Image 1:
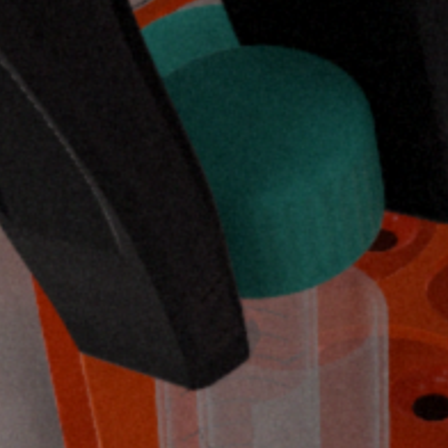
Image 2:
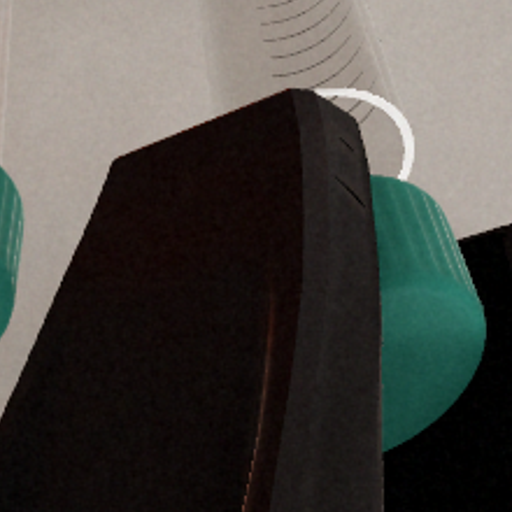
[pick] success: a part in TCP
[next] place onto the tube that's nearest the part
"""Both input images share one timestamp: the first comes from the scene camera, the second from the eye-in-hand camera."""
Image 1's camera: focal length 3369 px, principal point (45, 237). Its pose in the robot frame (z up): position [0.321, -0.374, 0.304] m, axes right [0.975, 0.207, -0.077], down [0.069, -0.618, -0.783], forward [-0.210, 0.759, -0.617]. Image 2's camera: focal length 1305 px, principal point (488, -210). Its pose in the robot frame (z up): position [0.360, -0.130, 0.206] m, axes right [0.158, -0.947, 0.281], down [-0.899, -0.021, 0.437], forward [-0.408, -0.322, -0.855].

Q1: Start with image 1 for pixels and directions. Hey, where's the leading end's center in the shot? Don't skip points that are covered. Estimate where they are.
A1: (259, 212)
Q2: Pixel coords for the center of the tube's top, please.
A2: (289, 312)
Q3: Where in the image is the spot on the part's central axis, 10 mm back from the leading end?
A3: (249, 125)
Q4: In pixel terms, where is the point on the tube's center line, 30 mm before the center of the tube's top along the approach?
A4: (277, 26)
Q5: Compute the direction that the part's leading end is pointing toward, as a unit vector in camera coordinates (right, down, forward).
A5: [0.12, 0.72, 0.68]
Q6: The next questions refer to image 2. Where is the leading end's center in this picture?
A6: (327, 273)
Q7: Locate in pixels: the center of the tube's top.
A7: (320, 165)
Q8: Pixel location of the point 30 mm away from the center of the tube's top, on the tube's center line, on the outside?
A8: (396, 467)
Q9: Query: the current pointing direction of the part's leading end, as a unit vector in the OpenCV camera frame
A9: [-0.37, -0.46, 0.81]
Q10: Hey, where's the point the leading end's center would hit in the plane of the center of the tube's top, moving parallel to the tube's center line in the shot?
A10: (307, 187)
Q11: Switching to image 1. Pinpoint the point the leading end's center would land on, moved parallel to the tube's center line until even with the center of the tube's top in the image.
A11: (263, 303)
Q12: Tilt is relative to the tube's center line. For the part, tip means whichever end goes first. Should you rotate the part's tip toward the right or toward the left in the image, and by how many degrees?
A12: Toward the left, 2°
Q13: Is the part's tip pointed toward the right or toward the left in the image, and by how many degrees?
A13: Toward the right, 2°
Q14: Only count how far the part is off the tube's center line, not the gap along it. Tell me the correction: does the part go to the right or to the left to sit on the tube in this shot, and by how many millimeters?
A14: To the right, 2 millimeters
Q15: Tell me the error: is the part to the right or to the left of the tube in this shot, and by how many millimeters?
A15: To the left, 2 millimeters
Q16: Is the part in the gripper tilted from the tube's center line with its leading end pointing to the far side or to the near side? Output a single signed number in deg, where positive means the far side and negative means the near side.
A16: 5
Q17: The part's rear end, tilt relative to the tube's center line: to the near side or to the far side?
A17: Near side
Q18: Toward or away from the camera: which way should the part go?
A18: Toward the camera
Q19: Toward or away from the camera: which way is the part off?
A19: Away from the camera
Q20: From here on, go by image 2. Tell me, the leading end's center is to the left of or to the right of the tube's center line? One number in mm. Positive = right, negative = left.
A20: -2
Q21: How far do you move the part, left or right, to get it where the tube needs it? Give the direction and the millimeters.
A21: 2 mm right
